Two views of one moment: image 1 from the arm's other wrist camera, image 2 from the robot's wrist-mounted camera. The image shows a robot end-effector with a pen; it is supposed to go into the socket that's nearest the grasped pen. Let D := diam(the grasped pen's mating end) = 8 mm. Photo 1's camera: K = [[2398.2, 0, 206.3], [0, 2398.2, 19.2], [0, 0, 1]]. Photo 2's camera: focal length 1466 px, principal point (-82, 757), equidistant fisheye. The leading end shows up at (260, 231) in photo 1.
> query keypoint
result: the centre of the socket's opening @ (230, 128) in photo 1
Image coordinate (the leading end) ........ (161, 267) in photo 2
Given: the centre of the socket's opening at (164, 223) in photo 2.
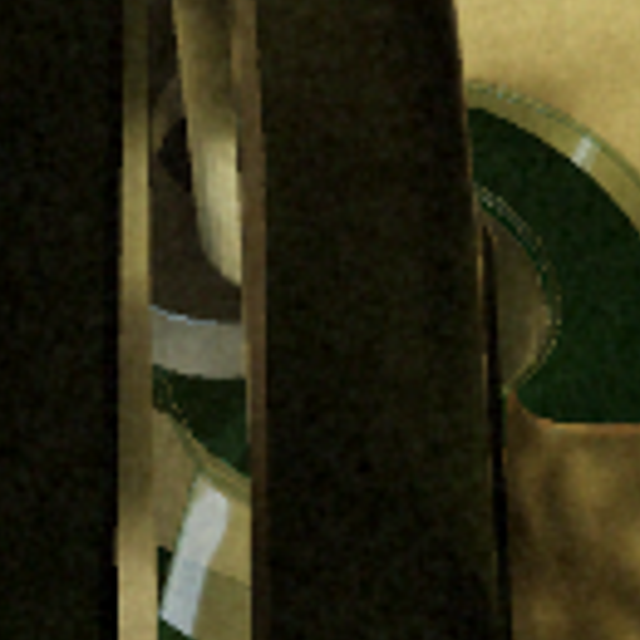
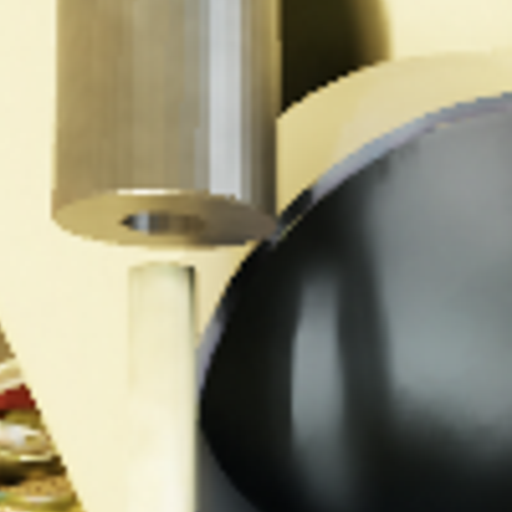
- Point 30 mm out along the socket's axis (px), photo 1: (241, 27)
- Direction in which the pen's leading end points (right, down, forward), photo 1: [0.02, 0.27, 0.96]
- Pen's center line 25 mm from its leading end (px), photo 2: (160, 484)
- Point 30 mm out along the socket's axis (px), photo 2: (157, 468)
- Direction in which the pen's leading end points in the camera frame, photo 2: [0.01, -0.99, -0.15]
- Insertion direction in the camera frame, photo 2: [0.04, -0.99, -0.11]
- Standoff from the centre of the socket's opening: 7.5 mm
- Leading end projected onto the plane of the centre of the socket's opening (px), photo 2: (163, 205)
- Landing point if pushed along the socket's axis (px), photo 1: (257, 247)
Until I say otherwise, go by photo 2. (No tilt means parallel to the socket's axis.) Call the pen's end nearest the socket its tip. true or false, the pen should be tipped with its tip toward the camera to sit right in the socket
false
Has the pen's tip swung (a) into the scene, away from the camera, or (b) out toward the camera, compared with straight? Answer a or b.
b
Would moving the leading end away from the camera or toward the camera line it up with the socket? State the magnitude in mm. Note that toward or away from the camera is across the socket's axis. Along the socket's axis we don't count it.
Away, 8.5 mm
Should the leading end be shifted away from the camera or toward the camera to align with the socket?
Away
